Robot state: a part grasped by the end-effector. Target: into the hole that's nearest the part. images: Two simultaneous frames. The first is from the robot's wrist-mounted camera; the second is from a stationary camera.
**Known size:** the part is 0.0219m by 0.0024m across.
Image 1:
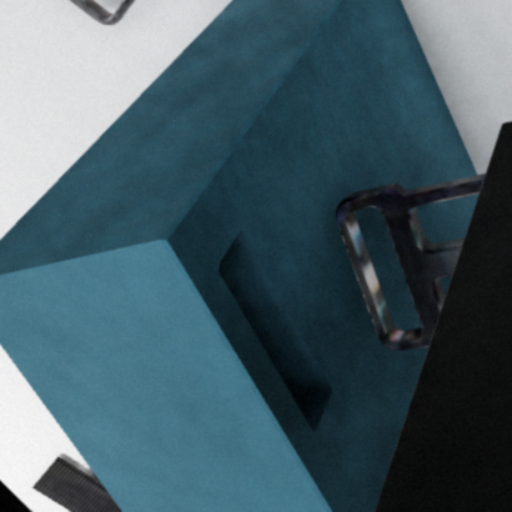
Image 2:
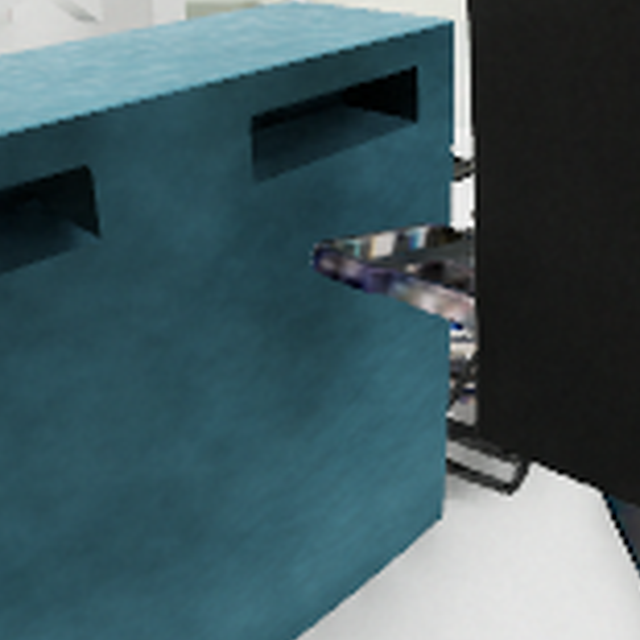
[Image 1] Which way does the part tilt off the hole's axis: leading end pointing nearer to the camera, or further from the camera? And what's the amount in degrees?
0°
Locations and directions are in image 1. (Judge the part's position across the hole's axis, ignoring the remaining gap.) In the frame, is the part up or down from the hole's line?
It's up from the line in the frame.
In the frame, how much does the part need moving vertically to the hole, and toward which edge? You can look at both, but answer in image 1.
5 mm, toward the bottom edge
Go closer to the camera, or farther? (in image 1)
Closer.
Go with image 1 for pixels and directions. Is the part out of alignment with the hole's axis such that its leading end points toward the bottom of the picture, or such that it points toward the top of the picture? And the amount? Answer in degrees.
0°
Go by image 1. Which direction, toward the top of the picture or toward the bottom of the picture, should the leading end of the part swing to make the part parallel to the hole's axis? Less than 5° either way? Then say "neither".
neither
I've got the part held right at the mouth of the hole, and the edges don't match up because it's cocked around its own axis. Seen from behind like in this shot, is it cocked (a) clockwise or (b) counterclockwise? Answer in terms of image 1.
a
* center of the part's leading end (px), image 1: (359, 276)
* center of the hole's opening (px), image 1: (278, 333)
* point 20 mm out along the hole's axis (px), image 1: (428, 306)
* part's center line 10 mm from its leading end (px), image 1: (428, 262)
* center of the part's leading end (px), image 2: (373, 241)
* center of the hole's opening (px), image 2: (343, 119)
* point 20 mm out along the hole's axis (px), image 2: (502, 157)
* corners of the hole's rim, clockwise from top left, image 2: (249, 116), (418, 65), (418, 121), (253, 185)
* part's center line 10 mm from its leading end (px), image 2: (451, 267)
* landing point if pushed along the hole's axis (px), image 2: (331, 226)
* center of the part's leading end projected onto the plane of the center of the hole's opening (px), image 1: (318, 284)
